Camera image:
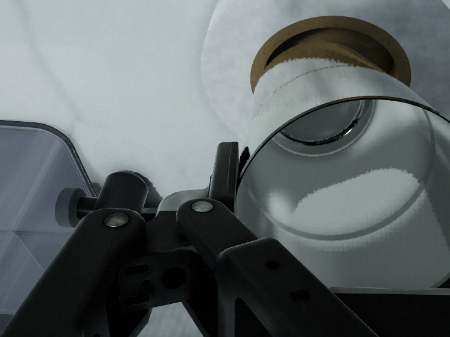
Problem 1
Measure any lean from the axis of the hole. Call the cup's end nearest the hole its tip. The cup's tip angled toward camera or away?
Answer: away
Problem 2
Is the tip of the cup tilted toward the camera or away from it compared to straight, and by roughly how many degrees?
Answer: Away from the camera, 23.0°
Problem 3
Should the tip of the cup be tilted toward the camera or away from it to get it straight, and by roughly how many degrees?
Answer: Toward the camera, 23.0°
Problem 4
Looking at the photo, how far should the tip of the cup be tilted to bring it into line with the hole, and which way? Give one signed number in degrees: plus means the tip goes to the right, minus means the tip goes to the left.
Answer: 8.3°
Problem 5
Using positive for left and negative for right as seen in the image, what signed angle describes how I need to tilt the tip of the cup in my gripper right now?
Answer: -8.3°
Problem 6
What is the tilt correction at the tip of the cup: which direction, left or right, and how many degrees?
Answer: Right, 8.3°
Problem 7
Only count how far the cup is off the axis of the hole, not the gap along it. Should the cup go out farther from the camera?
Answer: Yes
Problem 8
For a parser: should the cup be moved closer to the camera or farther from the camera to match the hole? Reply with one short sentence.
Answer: It should be moved farther from the camera.
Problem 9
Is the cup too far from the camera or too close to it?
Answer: Too close to the camera, by 1.6 mm.
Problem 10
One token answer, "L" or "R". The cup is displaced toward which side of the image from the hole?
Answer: L
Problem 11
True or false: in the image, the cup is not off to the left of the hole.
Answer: False
